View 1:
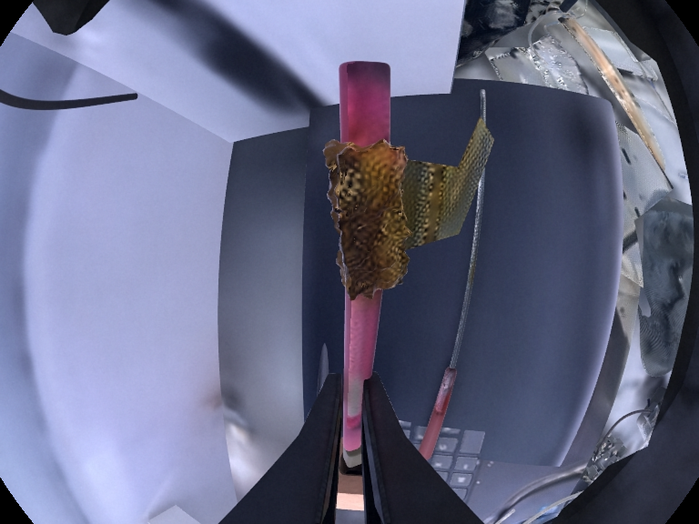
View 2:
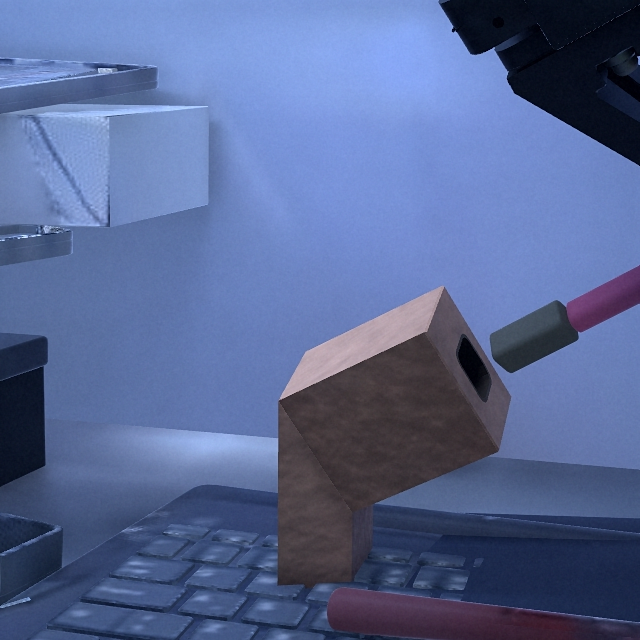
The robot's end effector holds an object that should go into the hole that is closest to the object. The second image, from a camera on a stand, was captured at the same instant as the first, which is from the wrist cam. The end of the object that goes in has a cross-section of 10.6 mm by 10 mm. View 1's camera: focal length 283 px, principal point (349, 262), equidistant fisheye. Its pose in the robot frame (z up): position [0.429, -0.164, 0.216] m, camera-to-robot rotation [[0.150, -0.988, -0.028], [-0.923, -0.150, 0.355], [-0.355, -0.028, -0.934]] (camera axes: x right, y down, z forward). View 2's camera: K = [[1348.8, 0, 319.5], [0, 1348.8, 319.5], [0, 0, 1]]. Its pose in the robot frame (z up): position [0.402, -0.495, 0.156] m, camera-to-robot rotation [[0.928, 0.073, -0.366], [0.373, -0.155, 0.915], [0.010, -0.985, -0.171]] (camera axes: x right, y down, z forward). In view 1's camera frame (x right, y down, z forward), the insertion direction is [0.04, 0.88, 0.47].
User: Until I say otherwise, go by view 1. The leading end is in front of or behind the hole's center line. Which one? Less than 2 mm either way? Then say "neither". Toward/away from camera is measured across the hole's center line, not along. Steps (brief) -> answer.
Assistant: View 1: leading end at (353, 459), hole at (354, 463)
View 2: leading end at (499, 354), hole at (474, 367)
Let g be the gap along the axis, d the offset away from view 1's camera, and s the offset to the right in view 1
s ≈ -0.6 mm
In view 1 it looks 2.8 mm out along the axis: 0.36 g + 0.93 d = 2.8
In view 2 it looks 7.8 mm out along the axis: 0.95 g + 0.16 d - 0.28 s = 7.8
Solving: g = 8.1 mm, d = -0.1 mm
Answer: neither

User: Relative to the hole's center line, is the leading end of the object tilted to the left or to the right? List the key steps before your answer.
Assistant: Leading end at (353, 459)
50 mm back along its center line: (356, 427)
If it were straight, that would be at (350, 419)
The difference has a component of 5.3 px to the right
At about 2.24 px/mm, that's 5.3 / 2.24 = 2.4 mm
Its back end leans asin(2.4 / 50) = 3° that way, so its leading end points to the left
Answer: Left

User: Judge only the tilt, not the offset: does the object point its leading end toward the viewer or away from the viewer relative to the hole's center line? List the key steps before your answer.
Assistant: If it were straight, the object would be seen about 22° from end-on
It's seen about 17° from end-on
Its back end leans 22 - 17 = 5° toward the viewer, so its leading end points away from the viewer
Answer: Away

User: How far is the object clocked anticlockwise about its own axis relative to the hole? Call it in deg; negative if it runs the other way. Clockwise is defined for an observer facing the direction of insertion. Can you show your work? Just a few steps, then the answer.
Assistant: Across its leading end, its midline runs from (345, 461) to (361, 456)
Matched to the hole, that would run from (344, 458) to (361, 459)
So it's rolled about 27° anticlockwise
Answer: 27
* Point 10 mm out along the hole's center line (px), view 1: (354, 457)
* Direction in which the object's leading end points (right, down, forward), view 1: [-0.02, 0.84, 0.54]
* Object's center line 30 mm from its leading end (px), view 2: (591, 306)
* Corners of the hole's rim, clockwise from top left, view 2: (464, 333), (491, 376), (484, 402), (456, 357)
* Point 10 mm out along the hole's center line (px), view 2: (505, 353)
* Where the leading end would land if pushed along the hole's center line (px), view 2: (474, 365)
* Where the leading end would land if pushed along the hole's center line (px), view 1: (353, 463)
